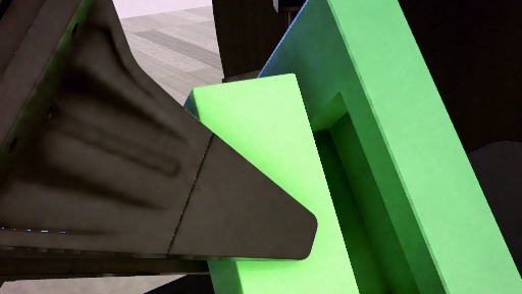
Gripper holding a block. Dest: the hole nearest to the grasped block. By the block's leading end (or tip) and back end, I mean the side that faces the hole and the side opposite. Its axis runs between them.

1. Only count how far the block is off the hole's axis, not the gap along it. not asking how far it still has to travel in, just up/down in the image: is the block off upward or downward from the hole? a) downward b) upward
b
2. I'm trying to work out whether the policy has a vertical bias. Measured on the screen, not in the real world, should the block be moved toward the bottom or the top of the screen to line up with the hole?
Bottom
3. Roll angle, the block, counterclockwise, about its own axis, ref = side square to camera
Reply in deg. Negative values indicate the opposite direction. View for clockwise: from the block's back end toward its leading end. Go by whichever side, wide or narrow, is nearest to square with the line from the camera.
6
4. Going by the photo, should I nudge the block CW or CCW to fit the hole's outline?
Nudge it 5° CCW.
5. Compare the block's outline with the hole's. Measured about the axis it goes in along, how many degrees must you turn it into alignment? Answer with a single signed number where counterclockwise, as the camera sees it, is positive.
+5 degrees
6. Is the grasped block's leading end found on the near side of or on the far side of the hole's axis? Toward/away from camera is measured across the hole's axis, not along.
Near side
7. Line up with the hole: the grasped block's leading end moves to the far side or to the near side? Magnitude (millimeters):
Far side, 5.3 mm
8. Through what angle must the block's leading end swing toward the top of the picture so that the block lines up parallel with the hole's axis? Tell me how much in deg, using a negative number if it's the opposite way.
2
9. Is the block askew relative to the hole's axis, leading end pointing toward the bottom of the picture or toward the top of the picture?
Down
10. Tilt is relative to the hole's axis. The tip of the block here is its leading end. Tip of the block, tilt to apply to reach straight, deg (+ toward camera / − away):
-2°
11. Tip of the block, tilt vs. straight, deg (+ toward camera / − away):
2°
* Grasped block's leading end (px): (305, 191)
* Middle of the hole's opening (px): (353, 215)
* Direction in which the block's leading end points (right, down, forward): [0.92, -0.18, 0.36]
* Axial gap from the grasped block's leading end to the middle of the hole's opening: 15.7 mm
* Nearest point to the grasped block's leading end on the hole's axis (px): (307, 228)
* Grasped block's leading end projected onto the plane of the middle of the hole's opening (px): (353, 179)
